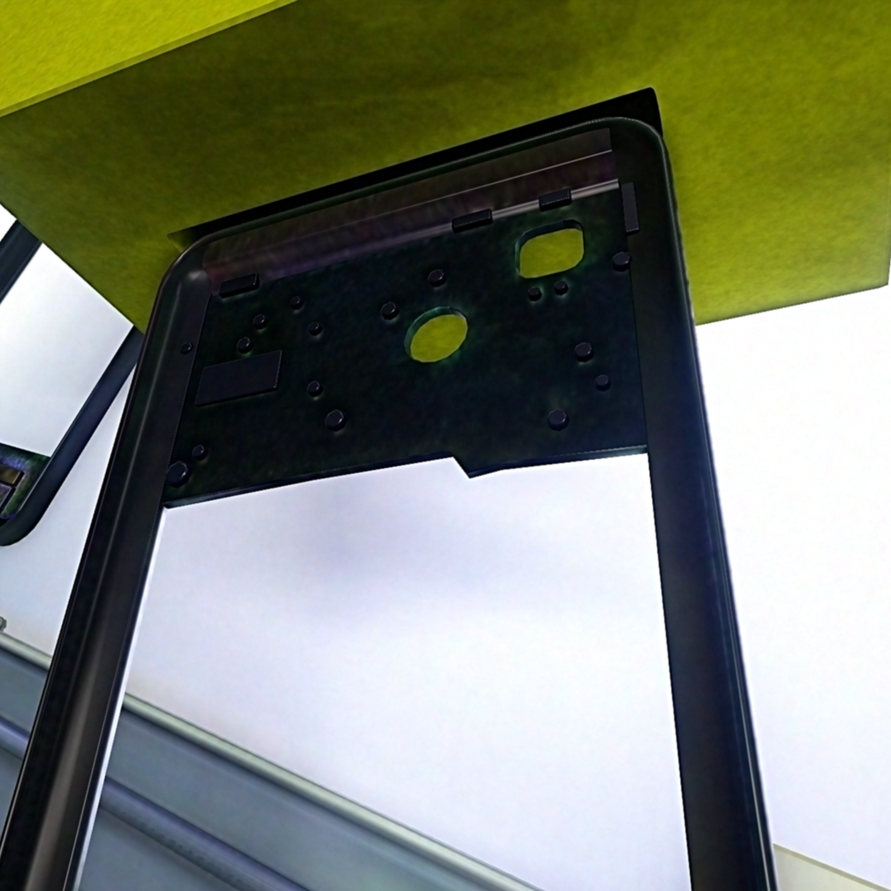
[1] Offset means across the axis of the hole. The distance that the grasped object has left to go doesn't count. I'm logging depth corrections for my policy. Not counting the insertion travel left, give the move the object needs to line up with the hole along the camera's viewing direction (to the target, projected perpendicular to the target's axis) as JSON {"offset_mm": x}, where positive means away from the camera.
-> {"offset_mm": 5.0}
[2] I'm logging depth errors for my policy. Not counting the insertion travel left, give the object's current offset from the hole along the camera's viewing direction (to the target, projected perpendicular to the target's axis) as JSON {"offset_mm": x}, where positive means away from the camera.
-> {"offset_mm": -5.0}
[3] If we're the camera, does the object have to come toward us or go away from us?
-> away from us
